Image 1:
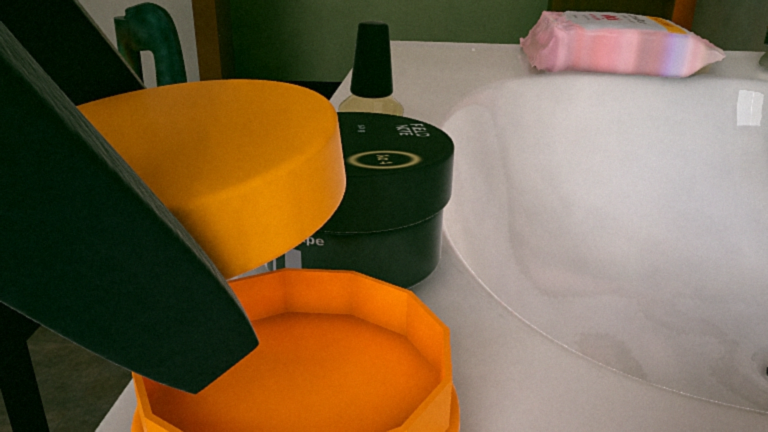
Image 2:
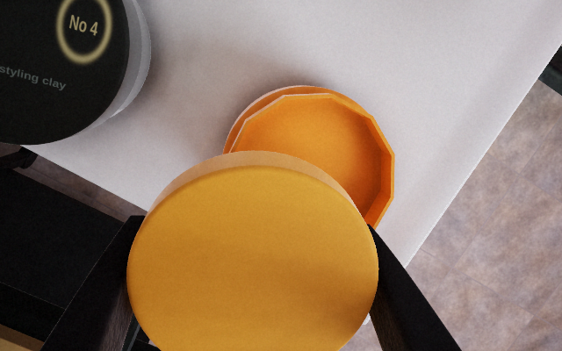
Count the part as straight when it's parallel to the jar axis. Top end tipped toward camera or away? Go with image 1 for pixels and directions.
toward

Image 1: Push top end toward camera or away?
away

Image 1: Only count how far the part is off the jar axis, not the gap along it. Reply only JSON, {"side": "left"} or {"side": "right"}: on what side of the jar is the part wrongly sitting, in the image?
{"side": "left"}

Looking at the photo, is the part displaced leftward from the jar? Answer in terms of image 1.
Yes

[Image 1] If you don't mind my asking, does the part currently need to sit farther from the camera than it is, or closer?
closer

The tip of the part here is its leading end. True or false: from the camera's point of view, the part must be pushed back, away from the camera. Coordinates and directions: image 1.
False

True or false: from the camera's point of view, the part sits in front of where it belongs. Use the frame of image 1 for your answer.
False

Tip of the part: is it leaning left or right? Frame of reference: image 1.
Right.

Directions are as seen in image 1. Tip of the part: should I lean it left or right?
Left.

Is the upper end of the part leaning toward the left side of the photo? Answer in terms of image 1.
Yes
